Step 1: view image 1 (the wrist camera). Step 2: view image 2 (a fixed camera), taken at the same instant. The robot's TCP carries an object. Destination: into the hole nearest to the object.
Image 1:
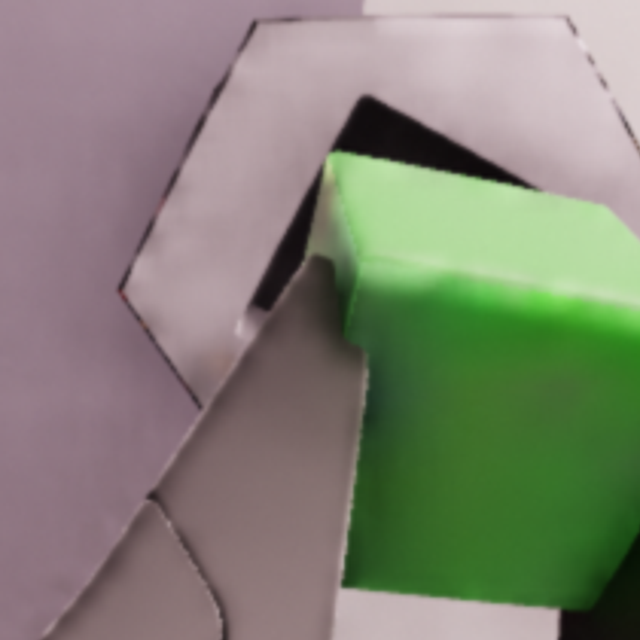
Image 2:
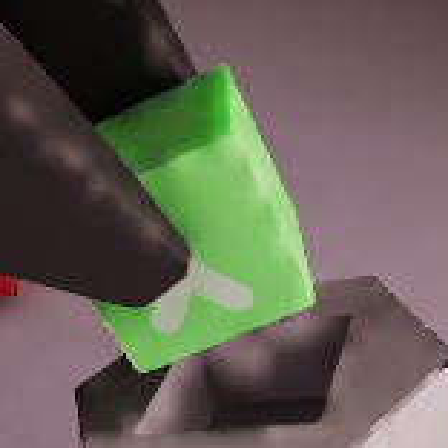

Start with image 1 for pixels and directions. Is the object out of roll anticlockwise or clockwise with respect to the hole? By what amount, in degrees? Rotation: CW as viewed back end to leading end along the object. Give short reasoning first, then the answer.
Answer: Across its leading end, its midline runs from (296, 286) to (568, 332)
Matched to the hole, that would run from (311, 249) to (552, 366)
So it's rolled about 16° anticlockwise
Answer: Anticlockwise, 16°

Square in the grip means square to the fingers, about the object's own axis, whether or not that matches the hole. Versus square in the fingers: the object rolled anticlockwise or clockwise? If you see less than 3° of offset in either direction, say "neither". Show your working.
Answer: Across its leading end, its midline runs from (296, 286) to (568, 332)
Square in the fingers, that would run from (306, 258) to (557, 358)
So it's rolled about 13° anticlockwise
Answer: Anticlockwise

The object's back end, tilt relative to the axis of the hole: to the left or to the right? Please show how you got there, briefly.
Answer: Leading end at (437, 309)
20 mm back along its center line: (481, 412)
If it were straight, that would be at (464, 373)
The difference has a component of 18.1 px to the right
At about 12.7 px/mm, that's 18.1 / 12.7 = 1.4 mm
Its back end leans asin(1.4 / 20) = 4° that way, so its leading end points to the left
Answer: Right

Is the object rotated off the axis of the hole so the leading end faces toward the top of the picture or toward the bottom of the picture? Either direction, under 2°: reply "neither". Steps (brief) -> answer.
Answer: Leading end at (437, 309)
20 mm back along its center line: (481, 412)
If it were straight, that would be at (464, 373)
The difference has a component of 41.1 px toward the bottom of the picture
At about 12.18 px/mm, that's 41.1 / 12.18 = 3.4 mm
Its back end leans asin(3.4 / 20) = 10° that way, so its leading end points toward the top of the picture
Answer: Up
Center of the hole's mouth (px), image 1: (417, 278)
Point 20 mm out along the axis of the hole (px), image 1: (437, 326)
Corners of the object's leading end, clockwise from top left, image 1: (327, 147), (609, 204), (529, 449), (270, 413)
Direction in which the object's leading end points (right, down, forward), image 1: [-0.12, -0.49, 0.86]
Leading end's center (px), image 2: (222, 291)
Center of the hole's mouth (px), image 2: (247, 371)
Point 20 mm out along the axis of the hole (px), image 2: (210, 261)
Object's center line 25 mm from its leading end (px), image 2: (144, 149)
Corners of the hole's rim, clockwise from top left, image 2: (191, 331), (353, 313), (319, 423), (132, 435)
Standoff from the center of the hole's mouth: 14.9 mm
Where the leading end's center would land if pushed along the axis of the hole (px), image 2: (249, 372)
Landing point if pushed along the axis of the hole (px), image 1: (422, 276)
